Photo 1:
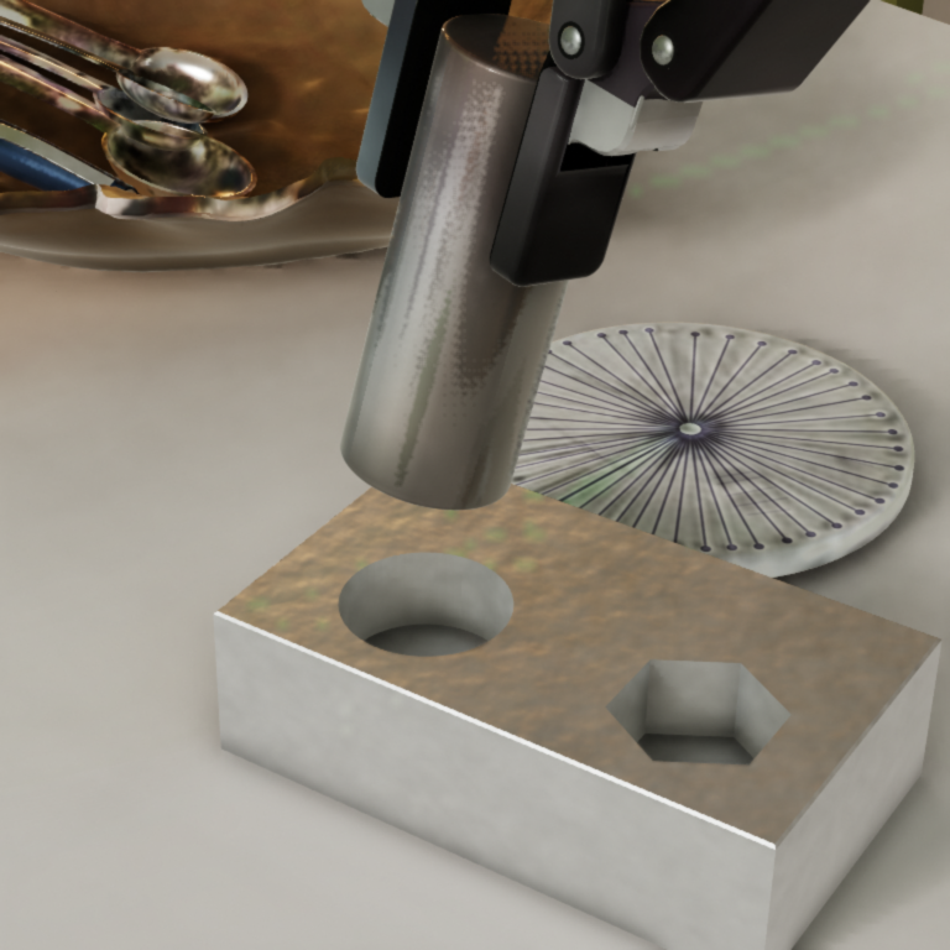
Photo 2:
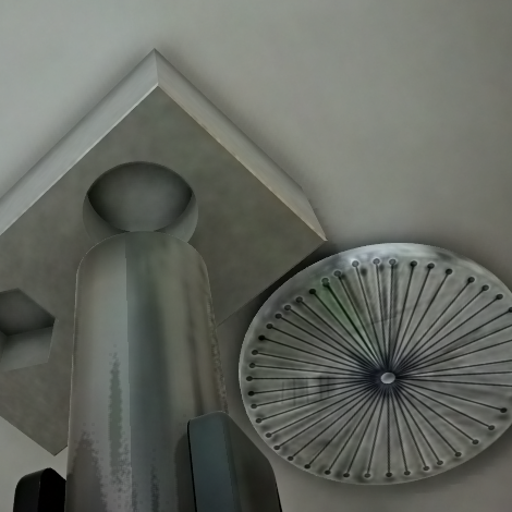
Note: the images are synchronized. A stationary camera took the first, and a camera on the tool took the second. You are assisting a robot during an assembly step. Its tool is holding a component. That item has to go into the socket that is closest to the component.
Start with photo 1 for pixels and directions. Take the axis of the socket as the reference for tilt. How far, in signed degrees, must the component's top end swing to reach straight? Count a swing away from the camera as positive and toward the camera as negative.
-4°

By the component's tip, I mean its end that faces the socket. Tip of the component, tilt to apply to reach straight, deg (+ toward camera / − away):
-4°

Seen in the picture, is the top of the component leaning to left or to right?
right

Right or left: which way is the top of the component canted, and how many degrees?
Right, 13 degrees

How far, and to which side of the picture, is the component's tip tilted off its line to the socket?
13° to the left
